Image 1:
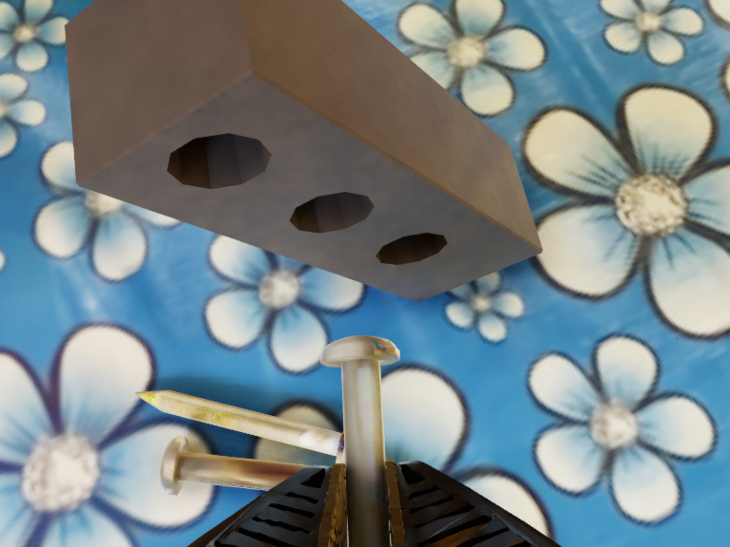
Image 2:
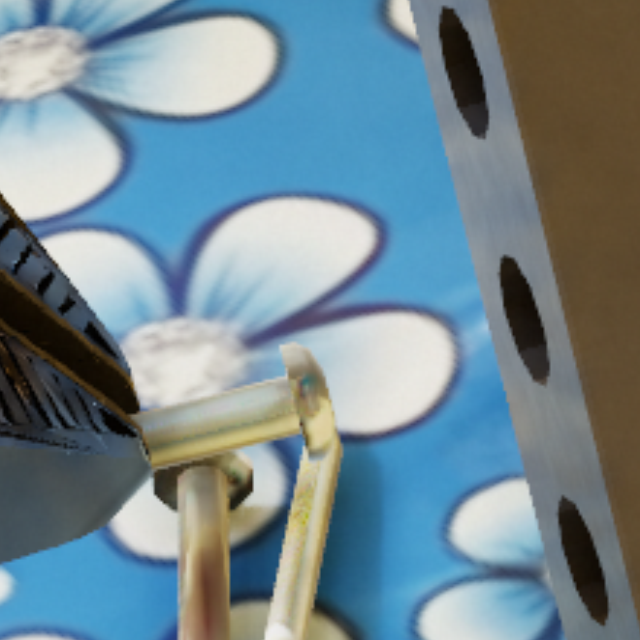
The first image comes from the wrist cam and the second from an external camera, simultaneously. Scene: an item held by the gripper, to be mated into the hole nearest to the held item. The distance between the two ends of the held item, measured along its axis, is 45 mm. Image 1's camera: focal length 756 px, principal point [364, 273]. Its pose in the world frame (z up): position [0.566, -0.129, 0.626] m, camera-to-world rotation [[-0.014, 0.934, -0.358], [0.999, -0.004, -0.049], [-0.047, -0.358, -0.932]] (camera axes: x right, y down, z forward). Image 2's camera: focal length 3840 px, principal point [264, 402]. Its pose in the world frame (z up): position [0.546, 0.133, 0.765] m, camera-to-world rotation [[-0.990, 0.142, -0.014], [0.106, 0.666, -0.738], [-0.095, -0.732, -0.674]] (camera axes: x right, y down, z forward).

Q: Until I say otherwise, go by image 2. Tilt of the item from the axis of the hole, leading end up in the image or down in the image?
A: down

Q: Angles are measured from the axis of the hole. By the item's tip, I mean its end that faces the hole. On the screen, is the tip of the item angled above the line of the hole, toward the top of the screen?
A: No

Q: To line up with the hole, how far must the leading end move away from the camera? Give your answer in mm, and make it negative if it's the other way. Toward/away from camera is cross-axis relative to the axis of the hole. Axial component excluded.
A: -1.3

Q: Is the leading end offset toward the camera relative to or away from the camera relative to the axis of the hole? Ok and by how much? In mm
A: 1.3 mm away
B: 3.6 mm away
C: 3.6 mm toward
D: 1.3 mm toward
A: A

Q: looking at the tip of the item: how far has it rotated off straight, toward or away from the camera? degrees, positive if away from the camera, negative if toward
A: -10°
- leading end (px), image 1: [359, 338]
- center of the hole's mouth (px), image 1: [332, 213]
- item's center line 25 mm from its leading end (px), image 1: [368, 517]
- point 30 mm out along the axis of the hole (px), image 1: [371, 402]
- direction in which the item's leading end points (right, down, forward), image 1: [-0.05, -0.96, 0.28]
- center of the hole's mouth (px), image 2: [524, 320]
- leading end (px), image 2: [329, 395]
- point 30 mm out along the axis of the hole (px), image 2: [226, 408]
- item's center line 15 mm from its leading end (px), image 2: [176, 434]
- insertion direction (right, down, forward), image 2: [0.94, -0.28, 0.17]
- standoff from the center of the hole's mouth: 19.9 mm
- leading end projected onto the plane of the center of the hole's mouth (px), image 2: [525, 337]
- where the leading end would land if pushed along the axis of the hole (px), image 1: [334, 218]
